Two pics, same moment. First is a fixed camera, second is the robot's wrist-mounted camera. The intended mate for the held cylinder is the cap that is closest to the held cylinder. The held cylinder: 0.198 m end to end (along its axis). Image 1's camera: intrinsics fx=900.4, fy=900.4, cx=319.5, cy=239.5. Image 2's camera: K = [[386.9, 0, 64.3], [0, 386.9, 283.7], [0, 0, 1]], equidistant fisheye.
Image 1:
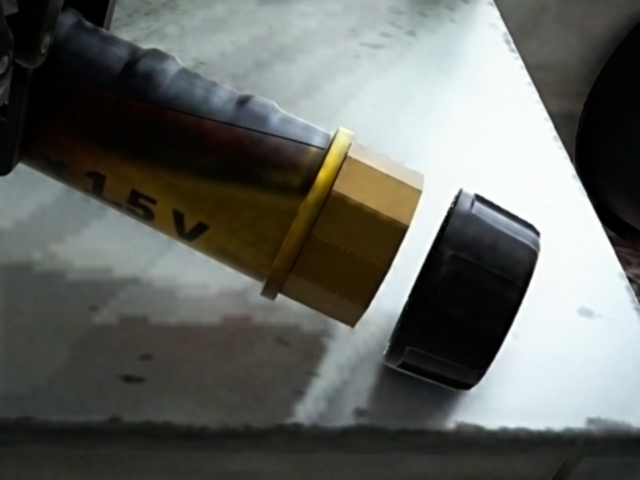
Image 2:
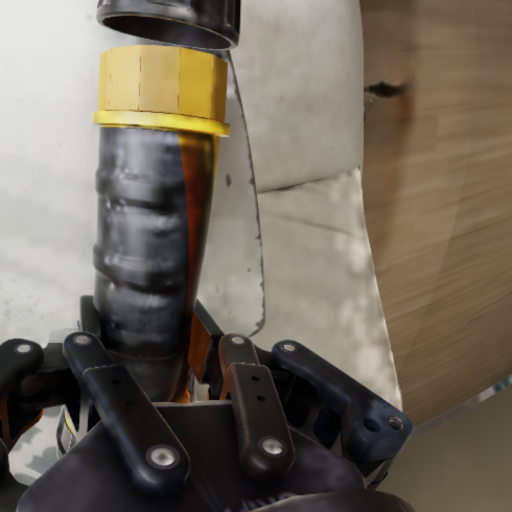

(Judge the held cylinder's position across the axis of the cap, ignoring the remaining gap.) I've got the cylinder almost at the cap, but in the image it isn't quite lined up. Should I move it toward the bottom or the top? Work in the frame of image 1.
bottom
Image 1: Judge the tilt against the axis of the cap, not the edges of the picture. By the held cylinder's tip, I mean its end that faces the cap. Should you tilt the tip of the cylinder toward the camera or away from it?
toward
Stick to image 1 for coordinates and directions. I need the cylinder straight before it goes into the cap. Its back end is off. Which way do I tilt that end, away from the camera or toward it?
Away from the camera.
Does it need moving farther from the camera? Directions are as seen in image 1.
Yes.
